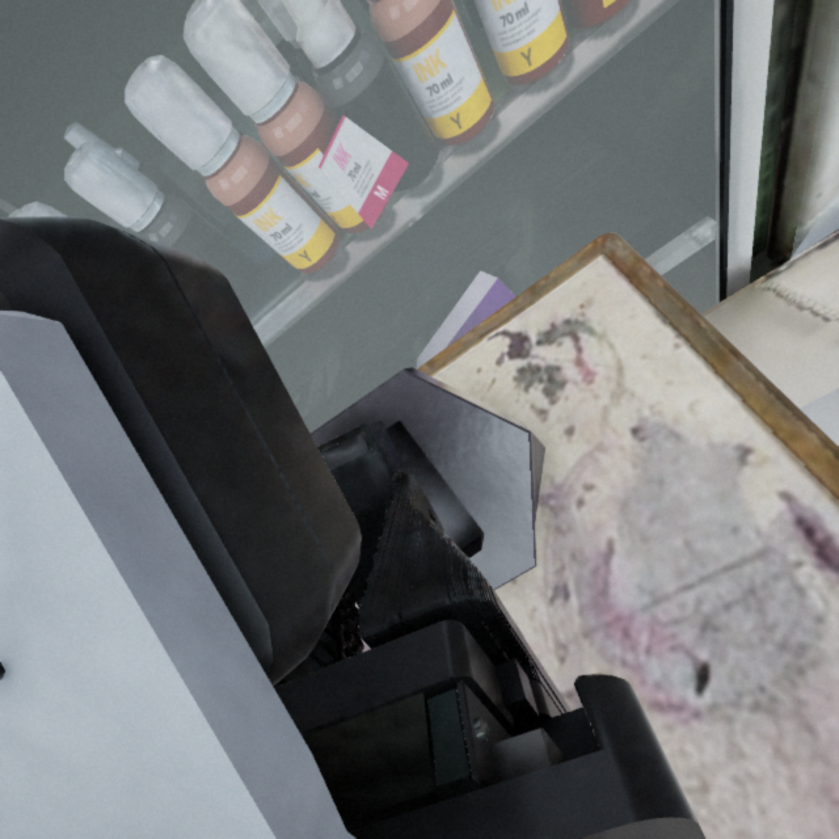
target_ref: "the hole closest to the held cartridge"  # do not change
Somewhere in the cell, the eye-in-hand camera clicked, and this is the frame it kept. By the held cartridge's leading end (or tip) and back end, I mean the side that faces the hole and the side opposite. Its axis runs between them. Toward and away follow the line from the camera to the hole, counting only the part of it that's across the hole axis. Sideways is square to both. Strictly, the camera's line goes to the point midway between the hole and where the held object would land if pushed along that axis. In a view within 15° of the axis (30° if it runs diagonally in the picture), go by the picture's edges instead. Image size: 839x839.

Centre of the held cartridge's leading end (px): (383, 507)
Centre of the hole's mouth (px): (413, 505)
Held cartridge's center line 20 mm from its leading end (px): (368, 523)
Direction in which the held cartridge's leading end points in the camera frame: [0.16, -0.06, 0.99]
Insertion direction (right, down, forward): [0.10, -0.14, 0.99]
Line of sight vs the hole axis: 20 deg
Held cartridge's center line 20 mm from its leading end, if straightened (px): (371, 528)
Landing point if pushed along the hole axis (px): (387, 499)
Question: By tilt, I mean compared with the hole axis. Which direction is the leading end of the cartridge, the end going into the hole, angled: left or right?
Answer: right
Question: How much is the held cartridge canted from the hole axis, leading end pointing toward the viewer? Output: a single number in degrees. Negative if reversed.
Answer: -3
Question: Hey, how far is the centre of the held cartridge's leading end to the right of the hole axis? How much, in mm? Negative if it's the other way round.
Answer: -9.7
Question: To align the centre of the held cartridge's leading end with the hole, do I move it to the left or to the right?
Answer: Right
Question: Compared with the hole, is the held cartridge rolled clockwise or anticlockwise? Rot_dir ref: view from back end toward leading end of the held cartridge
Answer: Clockwise
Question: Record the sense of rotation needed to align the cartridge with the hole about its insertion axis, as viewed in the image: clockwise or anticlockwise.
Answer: anticlockwise
